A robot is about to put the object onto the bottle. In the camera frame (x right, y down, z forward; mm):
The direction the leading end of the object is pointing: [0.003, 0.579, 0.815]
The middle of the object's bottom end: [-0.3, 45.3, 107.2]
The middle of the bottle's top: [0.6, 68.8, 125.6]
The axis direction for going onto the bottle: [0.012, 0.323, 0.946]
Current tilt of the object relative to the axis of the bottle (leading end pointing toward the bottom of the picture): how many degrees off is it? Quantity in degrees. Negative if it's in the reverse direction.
17
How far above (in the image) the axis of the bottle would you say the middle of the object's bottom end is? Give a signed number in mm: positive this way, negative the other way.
16
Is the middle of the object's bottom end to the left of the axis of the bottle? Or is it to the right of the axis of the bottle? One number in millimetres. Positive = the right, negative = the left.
-1
